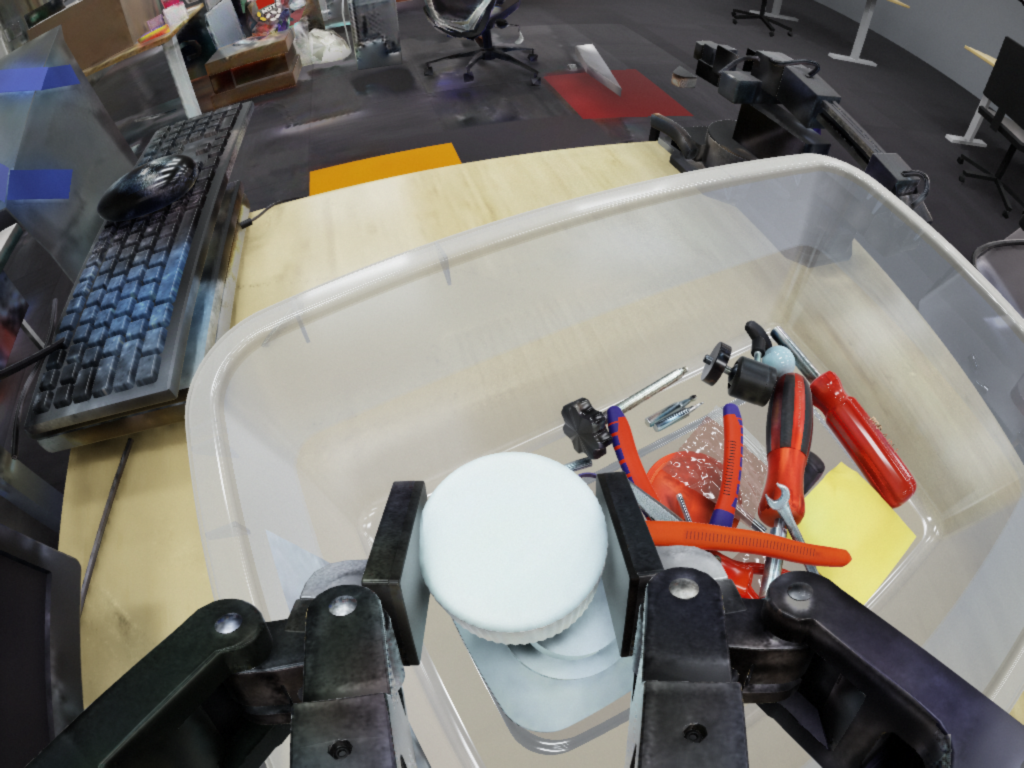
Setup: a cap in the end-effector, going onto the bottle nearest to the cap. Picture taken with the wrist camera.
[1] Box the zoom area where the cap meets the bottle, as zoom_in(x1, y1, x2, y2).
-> zoom_in(370, 390, 700, 720)
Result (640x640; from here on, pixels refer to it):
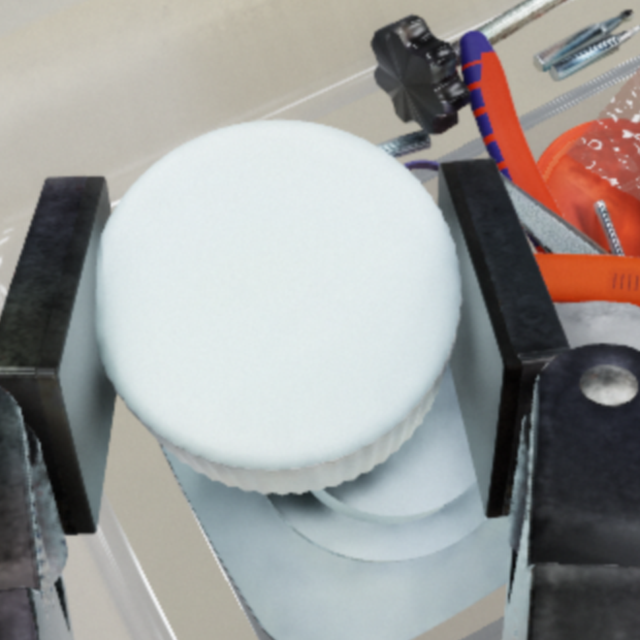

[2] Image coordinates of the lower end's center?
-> (283, 333)

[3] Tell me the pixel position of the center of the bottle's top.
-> (395, 410)

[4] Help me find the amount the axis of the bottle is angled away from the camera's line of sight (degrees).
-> 13°

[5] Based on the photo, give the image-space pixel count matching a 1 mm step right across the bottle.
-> 7.7

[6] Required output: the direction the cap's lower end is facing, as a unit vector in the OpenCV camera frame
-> [0.06, 0.57, 0.82]

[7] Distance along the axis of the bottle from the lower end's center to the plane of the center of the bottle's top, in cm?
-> Can't tell exactly when looking along the axis: roughly 0 to 1.3 cm. A look from the side would settle it.

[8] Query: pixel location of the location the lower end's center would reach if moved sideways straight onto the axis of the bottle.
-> (403, 396)

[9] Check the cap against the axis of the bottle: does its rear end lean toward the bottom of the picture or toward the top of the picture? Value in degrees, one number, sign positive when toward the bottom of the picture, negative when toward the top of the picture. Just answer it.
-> 1

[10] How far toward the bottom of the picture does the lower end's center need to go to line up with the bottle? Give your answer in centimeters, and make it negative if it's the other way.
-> 0.8

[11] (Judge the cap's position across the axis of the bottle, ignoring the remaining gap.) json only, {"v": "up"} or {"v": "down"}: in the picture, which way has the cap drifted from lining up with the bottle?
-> {"v": "up"}

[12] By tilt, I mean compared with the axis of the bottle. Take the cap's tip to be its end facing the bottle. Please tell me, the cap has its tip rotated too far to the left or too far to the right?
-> Too far to the right.

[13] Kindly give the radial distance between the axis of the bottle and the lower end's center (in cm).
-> 1.7 cm
